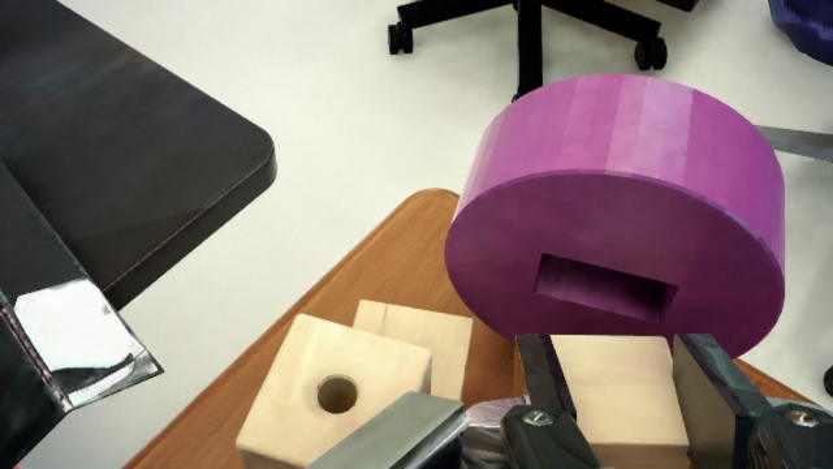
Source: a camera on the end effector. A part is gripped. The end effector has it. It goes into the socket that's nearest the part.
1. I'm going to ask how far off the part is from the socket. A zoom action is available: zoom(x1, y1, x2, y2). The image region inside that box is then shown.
zoom(420, 99, 790, 469)
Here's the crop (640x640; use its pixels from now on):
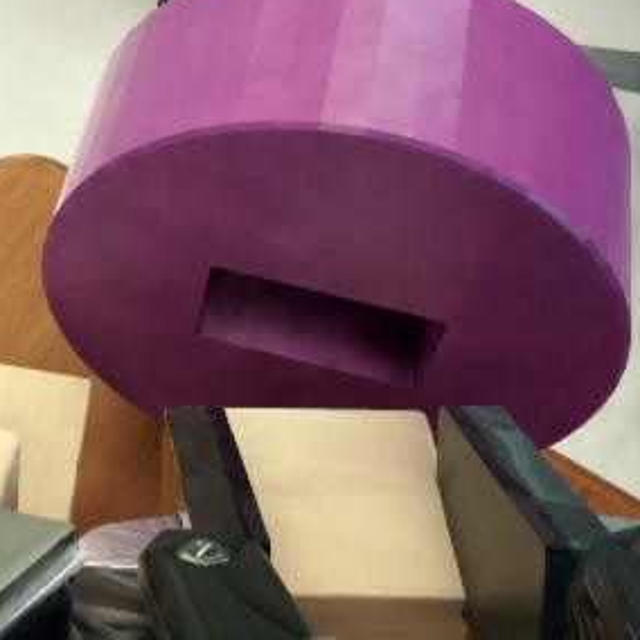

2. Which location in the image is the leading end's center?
[303, 442]

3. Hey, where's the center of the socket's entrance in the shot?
[315, 328]

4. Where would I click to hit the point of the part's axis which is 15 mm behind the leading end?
[320, 534]

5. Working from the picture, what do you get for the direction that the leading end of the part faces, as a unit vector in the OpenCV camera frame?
[0.03, -0.66, 0.75]

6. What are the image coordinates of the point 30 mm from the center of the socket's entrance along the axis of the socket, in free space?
[282, 522]

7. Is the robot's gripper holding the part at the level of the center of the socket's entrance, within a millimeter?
no

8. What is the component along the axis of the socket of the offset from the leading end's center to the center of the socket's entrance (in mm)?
13

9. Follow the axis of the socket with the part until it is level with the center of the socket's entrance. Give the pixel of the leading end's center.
[317, 362]

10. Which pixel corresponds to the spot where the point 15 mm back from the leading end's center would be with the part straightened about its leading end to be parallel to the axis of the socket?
[286, 541]

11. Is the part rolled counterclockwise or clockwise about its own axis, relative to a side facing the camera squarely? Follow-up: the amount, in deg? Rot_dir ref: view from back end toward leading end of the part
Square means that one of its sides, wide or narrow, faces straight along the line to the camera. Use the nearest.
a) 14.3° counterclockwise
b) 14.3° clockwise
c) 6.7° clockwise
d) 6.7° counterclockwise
b

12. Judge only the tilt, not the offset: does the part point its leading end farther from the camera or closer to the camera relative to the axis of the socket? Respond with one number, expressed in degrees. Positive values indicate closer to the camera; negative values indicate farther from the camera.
-9.1

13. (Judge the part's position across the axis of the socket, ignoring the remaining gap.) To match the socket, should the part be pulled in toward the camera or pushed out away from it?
Pulled in

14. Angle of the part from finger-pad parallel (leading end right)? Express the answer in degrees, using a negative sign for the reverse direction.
0.0

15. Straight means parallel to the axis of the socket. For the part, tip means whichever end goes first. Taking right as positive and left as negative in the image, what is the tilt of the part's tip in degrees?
-15.2°

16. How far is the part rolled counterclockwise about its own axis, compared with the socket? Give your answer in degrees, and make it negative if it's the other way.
+3.9
